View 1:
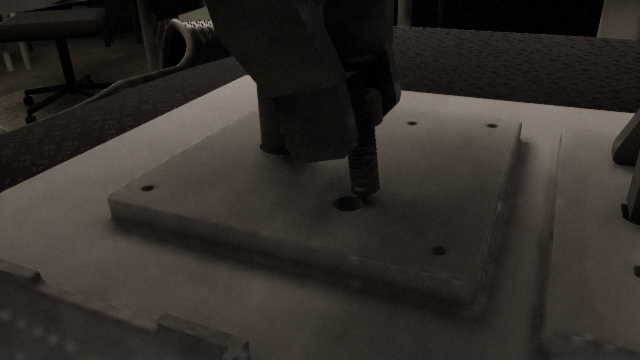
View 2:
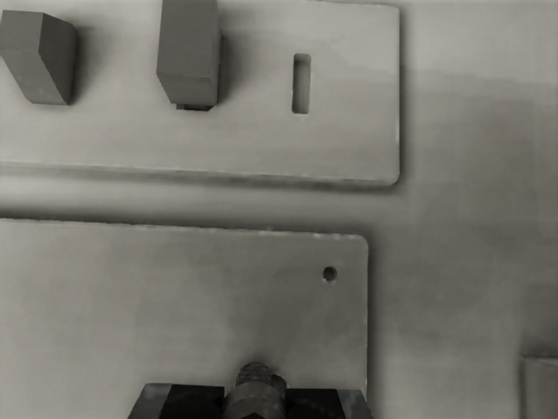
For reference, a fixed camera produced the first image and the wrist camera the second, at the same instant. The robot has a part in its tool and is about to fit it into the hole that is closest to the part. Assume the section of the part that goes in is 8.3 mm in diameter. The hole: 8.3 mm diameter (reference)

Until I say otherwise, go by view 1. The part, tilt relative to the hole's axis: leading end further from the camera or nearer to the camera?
nearer
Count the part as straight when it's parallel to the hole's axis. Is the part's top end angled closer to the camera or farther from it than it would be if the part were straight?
It's angled farther from the camera.
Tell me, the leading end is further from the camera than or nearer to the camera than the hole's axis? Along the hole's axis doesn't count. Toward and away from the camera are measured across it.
further
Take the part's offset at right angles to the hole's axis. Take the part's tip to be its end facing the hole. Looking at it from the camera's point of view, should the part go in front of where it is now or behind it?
front
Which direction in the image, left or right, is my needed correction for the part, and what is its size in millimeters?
Left, 5.0 mm
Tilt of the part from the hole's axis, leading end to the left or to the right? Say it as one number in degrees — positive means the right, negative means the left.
6
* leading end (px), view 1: (365, 189)
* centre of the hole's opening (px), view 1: (347, 203)
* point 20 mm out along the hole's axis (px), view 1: (347, 138)
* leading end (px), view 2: (254, 378)
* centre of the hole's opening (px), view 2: (272, 392)
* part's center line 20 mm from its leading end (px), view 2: (253, 414)
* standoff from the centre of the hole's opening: 3.0 mm
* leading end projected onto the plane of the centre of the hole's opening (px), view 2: (254, 376)
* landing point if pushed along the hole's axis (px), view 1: (365, 198)
